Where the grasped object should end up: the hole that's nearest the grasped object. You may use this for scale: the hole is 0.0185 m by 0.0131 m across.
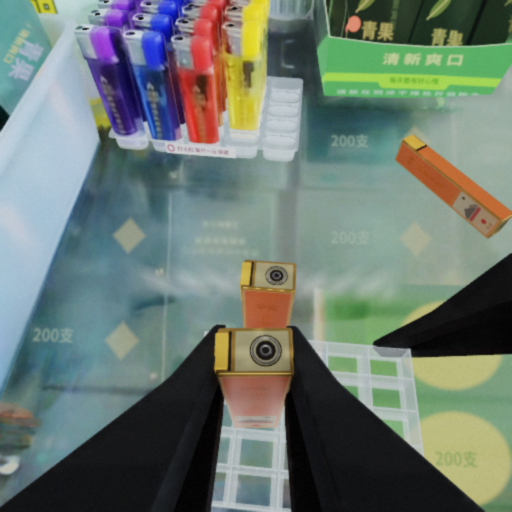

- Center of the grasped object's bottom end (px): (255, 413)
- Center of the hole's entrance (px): (259, 413)
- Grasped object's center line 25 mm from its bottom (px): (255, 400)
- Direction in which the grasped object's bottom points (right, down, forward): [0.00, 0.51, 0.86]
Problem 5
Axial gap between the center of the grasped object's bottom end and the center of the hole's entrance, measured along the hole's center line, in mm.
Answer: Hard to tell from nearly end-on: about 3 to 22 mm. A side view would help.
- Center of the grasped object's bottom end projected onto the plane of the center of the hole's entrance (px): (255, 419)
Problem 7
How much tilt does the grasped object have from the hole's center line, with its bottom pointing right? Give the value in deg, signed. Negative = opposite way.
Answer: 0
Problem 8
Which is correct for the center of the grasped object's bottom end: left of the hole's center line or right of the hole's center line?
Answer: Left
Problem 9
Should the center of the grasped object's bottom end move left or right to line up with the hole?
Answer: Right
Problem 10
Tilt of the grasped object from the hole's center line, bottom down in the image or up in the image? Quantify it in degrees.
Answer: 3° up
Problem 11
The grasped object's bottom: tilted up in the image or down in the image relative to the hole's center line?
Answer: Up
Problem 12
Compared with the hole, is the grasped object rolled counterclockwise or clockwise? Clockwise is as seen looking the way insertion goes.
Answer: Counterclockwise
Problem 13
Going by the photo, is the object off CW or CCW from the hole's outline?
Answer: It's off 6° CCW.
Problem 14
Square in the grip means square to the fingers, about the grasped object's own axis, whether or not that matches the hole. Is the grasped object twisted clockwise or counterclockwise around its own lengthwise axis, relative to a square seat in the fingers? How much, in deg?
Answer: 2° counterclockwise
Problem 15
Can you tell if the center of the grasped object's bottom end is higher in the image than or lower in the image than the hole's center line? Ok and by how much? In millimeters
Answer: 2.5 mm lower
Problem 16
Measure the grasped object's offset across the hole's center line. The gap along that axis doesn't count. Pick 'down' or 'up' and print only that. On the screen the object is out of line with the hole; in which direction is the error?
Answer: down
